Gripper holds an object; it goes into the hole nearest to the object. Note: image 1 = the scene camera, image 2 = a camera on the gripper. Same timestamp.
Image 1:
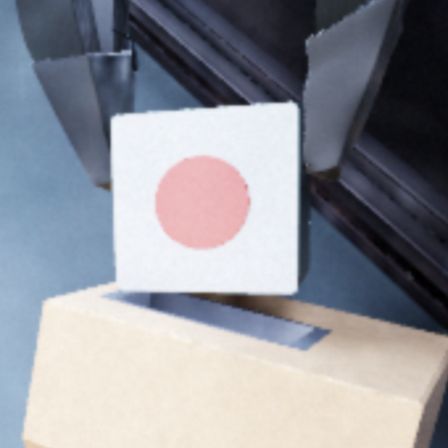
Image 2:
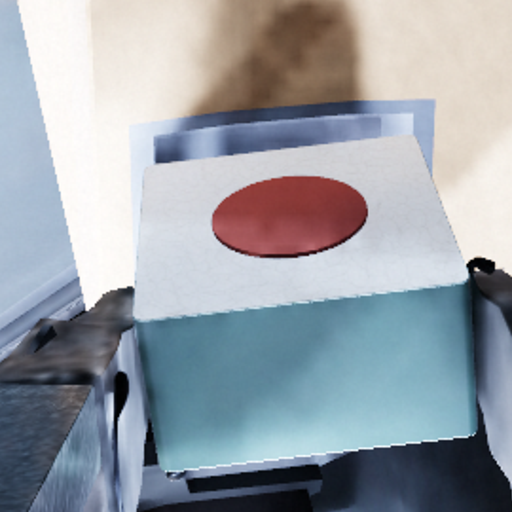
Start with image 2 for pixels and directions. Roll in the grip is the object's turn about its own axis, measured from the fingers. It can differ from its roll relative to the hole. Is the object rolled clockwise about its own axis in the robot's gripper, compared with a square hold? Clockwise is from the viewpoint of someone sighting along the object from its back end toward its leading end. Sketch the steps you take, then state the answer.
Across its leading end, its midline runs from (155, 231) to (419, 200)
Square in the fingers, that would run from (153, 222) to (420, 209)
So it's rolled about 5° anticlockwise
So: No
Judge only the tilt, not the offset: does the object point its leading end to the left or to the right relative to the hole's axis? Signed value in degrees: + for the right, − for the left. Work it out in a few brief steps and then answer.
Leading end at (287, 215)
30 mm back along its center line: (304, 349)
If it were straight, that would be at (356, 325)
The difference has a component of 50.6 px to the left
At about 8.67 px/mm, that's 50.6 / 8.67 = 5.8 mm
Its back end leans asin(5.8 / 30) = 11° that way, so its leading end points to the right
So: 11
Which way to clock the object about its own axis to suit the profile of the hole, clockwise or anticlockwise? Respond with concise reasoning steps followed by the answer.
Across its leading end, its midline runs from (155, 231) to (419, 200)
Matched to the hole, that would run from (153, 217) to (419, 214)
So it's rolled about 7° anticlockwise
So: Clockwise
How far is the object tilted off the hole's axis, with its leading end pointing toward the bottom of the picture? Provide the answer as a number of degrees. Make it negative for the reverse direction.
-5
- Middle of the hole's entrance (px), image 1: (214, 313)
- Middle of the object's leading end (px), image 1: (213, 282)
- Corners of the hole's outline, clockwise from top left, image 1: (113, 299), (153, 287), (315, 327), (289, 345)
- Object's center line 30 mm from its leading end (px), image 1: (210, 137)
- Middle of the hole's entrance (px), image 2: (286, 194)
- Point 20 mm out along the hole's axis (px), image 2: (327, 257)
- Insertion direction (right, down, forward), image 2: [-0.24, -0.30, 0.92]
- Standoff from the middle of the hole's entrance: 6.3 mm
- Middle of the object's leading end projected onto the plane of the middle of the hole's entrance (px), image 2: (275, 197)
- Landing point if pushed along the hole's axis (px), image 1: (207, 311)
